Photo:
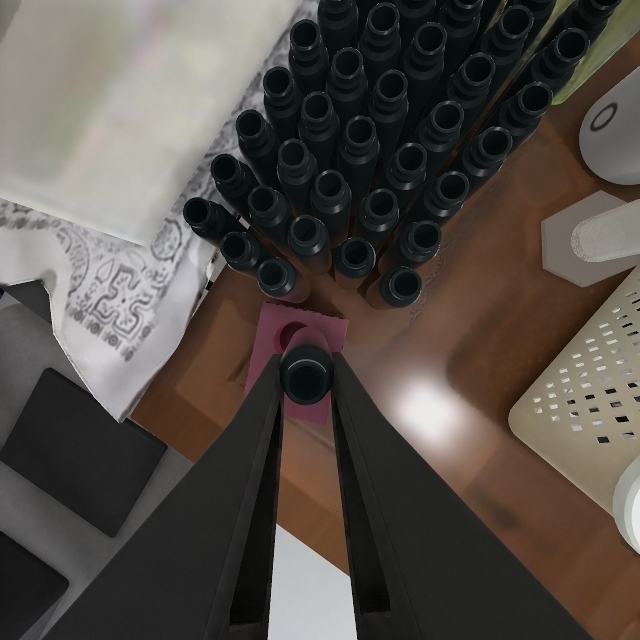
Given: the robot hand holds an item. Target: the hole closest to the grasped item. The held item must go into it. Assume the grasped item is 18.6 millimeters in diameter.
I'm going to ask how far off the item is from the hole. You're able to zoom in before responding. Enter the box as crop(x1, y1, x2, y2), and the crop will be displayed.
crop(250, 290, 360, 400)
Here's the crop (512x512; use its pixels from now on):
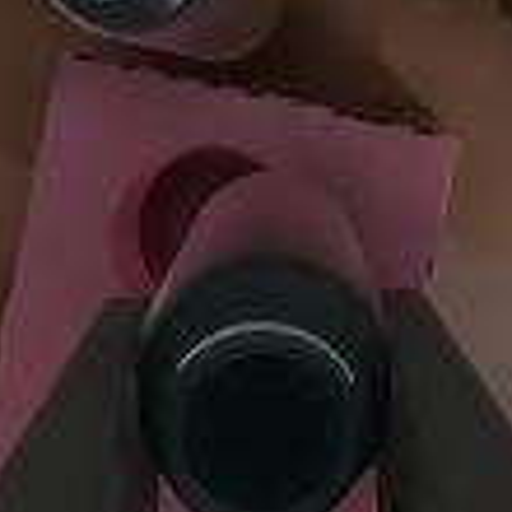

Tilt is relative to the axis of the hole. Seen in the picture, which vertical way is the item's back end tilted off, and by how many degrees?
Down, 3°

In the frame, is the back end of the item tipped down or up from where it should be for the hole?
down

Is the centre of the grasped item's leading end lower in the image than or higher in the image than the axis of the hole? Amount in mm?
0.7 mm lower

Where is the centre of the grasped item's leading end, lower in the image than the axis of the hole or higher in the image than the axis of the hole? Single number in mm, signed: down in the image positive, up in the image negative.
0.7

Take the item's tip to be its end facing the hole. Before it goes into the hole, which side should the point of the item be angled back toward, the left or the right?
It should be angled back toward the right.

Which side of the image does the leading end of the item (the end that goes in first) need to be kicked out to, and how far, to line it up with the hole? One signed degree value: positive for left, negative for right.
-6°

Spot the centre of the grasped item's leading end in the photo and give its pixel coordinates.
[272, 252]

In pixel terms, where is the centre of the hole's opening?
[205, 243]

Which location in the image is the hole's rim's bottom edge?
[206, 340]

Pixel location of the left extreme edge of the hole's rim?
[109, 242]

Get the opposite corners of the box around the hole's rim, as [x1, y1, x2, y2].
[109, 145, 302, 340]

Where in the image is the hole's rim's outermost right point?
[303, 244]

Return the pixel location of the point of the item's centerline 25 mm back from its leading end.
[269, 298]

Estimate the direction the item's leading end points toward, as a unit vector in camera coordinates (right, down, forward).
[-0.04, -0.07, 1.00]

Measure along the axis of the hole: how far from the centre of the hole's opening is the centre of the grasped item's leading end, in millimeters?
Can't tell exactly when looking along the axis: about 0 to 10 mm. A look from the side would help.

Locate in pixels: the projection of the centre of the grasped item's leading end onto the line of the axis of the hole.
[201, 246]

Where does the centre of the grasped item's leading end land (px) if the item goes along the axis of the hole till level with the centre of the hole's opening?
[275, 249]
